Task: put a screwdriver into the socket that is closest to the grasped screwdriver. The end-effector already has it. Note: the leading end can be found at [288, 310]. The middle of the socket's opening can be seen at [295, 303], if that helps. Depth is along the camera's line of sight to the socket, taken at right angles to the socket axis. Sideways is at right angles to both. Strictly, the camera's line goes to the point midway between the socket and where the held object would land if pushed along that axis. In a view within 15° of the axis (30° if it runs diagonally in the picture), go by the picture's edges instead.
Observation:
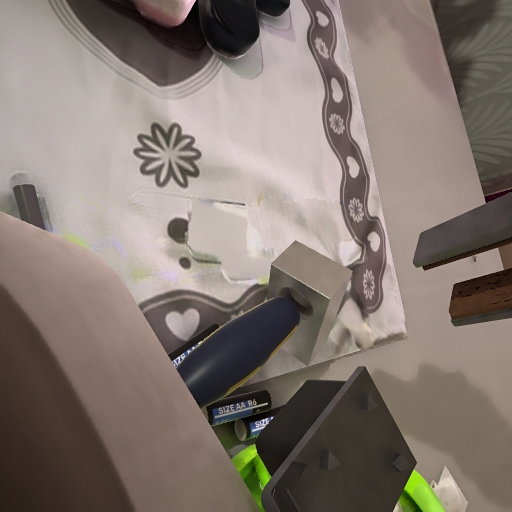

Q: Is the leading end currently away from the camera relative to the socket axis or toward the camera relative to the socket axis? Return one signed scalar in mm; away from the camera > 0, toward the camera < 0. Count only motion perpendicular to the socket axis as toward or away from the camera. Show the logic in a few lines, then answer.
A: Leading end at [288, 310], socket at [295, 303]
Gap along the axis ≈ 9.5 mm
Pushed straight in, it lands at [297, 300]
Its miss has a component of 4.4 px toward the camera
Scale that way ≈ 0.95 px/mm
Offset = 4.4 / 0.95 = 4.6 mm
Final answer: -4.6
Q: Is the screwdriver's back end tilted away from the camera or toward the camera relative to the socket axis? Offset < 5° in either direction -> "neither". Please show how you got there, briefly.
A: Leading end at [288, 310]
50 mm back along its center line: [223, 361]
If it were straight, that would be at [232, 373]
The difference has a component of 1.0 px toward the camera
At about 0.72 px/mm, that's 1.0 / 0.72 = 1.4 mm
Its back end leans asin(1.4 / 50) = 2° that way, so its leading end points away from the camera
Final answer: neither
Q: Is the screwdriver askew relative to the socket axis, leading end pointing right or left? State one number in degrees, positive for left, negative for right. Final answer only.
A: -9
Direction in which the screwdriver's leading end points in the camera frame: [0.70, -0.43, 0.57]
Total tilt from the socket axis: 9°
